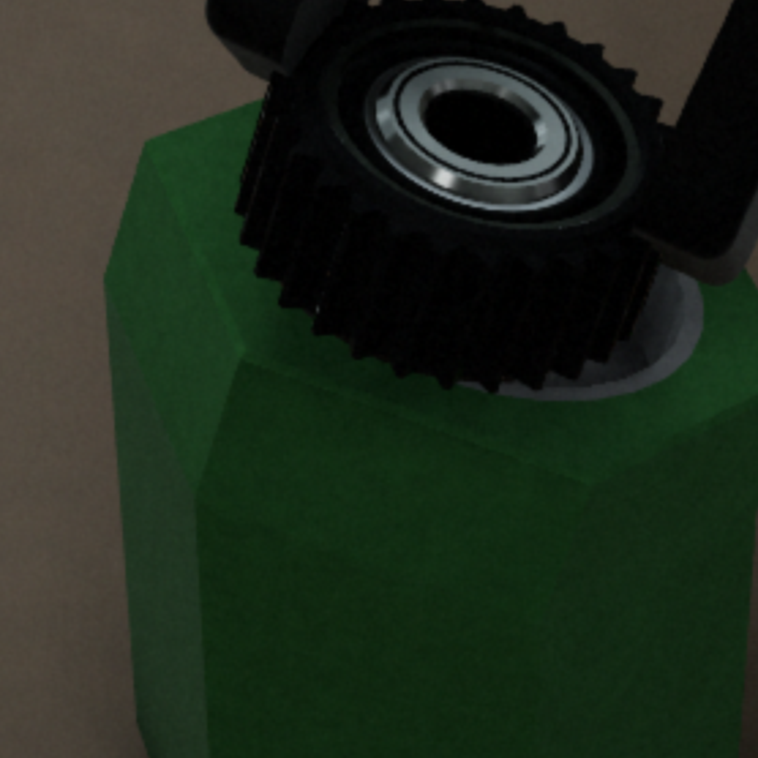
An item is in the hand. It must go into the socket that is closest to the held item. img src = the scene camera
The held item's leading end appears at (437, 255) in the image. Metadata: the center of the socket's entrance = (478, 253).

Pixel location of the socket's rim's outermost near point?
(439, 366)
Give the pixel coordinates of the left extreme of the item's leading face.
(238, 186)
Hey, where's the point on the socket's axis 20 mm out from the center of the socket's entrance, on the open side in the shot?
(558, 24)
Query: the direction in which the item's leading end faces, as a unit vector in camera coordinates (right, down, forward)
[-0.24, 0.76, 0.60]
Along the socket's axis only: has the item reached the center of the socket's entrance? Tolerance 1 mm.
No
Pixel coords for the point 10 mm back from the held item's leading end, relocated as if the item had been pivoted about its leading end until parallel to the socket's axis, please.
(478, 135)
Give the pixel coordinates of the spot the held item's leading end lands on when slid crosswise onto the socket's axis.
(516, 143)
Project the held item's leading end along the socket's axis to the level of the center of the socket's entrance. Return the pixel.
(398, 368)
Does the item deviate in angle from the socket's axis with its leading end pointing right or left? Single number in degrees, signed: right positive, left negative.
0
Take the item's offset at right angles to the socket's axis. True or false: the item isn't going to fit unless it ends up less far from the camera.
False
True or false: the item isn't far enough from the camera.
True
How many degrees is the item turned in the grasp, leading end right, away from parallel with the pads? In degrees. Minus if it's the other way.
0
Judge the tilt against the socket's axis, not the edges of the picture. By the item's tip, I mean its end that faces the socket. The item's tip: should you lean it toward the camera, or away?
toward
